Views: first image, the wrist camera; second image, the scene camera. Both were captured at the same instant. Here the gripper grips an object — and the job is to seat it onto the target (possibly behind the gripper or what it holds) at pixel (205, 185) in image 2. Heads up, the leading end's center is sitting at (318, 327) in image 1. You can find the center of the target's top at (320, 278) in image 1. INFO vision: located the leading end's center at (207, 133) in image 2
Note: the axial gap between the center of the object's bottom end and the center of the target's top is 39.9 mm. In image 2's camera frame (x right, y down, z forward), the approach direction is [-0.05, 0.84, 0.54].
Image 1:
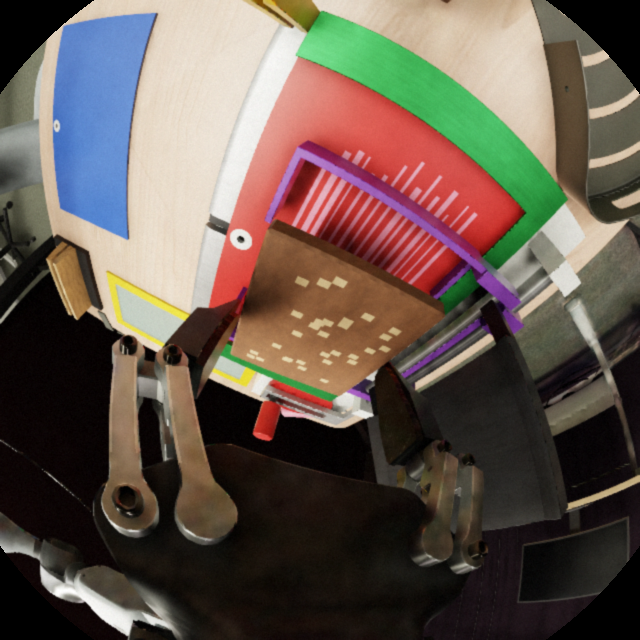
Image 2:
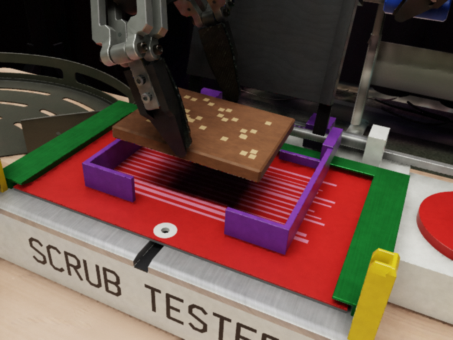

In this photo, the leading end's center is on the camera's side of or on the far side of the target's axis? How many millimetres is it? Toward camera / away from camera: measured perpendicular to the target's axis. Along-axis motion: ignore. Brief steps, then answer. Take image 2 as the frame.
Image 2: leading end at (207, 133), target at (205, 185)
Image 1: leading end at (318, 327), target at (320, 278)
Let g be the gap along the axis, d the offset away from image 2's camera, and s the offset to the right in image 2
s ≈ 0.7 mm
In image 2 it looks 36.2 mm out along the axis: 0.82 g + 0.57 d = 36.2
In image 1 it looks 6.1 mm across the axis (right is positive): 0.98 d + 0.21 s = 6.1
Solving: g = 39.9 mm, d = 6.1 mm
Answer: far side, 6.1 mm
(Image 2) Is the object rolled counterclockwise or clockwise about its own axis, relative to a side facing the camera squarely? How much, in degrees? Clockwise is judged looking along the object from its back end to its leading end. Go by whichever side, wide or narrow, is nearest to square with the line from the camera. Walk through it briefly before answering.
Across its leading end, its midline runs from (143, 114) to (277, 154)
Square to the camera, that would run from (133, 126) to (280, 140)
So it's rolled about 22° clockwise
Answer: clockwise, 22°
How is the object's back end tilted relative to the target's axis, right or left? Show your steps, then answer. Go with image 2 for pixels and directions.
Leading end at (207, 133)
10 mm back along its center line: (209, 120)
If it were straight, that would be at (208, 120)
The difference has a component of 0.8 px right
At about 1.47 px/mm, that's 0.8 / 1.47 = 0.5 mm
Its back end leans asin(0.5 / 10) = 3° that way, so its leading end points left
Answer: right
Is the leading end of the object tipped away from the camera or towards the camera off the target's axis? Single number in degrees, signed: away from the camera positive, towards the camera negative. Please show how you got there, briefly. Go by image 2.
Leading end at (207, 133)
10 mm back along its center line: (209, 120)
If it were straight, that would be at (208, 120)
The difference has a component of 0.1 px towards the camera
At about 0.66 px/mm, that's 0.1 / 0.66 = 0.2 mm
Its back end leans asin(0.2 / 10) = 1° that way, so its leading end points away from the camera
Answer: 1
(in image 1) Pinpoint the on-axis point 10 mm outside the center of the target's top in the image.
(318, 288)
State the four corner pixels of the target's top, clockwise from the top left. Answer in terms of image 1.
(297, 55), (523, 208), (331, 384), (204, 327)
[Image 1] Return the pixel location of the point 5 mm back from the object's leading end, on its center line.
(317, 334)
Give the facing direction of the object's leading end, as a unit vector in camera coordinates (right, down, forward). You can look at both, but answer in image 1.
[0.19, -0.75, 0.63]
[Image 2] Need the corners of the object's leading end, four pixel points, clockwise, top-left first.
(111, 137), (170, 95), (293, 129), (258, 184)
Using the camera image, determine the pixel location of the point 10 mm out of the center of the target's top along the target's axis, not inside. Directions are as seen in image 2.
(205, 174)
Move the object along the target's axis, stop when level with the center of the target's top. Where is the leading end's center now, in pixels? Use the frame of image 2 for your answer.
(206, 181)
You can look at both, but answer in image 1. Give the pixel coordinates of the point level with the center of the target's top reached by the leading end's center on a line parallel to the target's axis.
(330, 280)
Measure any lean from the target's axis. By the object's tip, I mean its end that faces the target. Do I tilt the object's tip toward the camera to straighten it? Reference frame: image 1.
No.
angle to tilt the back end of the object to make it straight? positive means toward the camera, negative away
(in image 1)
+3°
